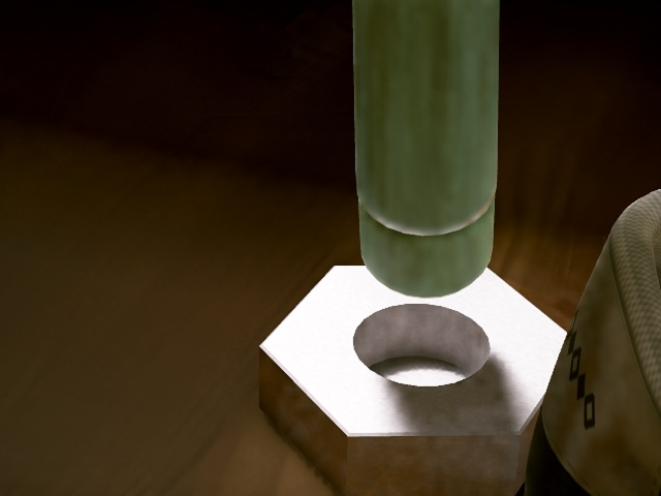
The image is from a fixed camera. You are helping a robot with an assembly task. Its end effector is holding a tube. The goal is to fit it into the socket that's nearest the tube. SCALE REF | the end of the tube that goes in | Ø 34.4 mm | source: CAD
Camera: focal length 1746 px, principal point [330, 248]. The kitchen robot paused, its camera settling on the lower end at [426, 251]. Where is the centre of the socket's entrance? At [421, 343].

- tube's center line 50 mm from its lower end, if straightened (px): [438, 84]
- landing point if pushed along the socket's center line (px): [420, 343]

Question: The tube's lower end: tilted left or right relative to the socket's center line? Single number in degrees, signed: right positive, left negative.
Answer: +3

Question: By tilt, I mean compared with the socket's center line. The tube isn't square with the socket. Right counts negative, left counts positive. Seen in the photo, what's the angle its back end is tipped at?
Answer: 3°
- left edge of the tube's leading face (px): [362, 249]

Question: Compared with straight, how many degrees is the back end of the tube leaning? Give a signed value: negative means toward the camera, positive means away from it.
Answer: -15°
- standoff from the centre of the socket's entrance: 30.3 mm
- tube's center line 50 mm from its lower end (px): [426, 115]

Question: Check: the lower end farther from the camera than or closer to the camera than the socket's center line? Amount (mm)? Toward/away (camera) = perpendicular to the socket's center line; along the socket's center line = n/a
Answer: closer, 0.1 mm
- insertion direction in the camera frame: [-0.03, 0.83, 0.56]
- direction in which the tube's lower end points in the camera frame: [0.04, 0.66, 0.75]
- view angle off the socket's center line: 53 degrees
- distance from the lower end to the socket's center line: 0.4 mm
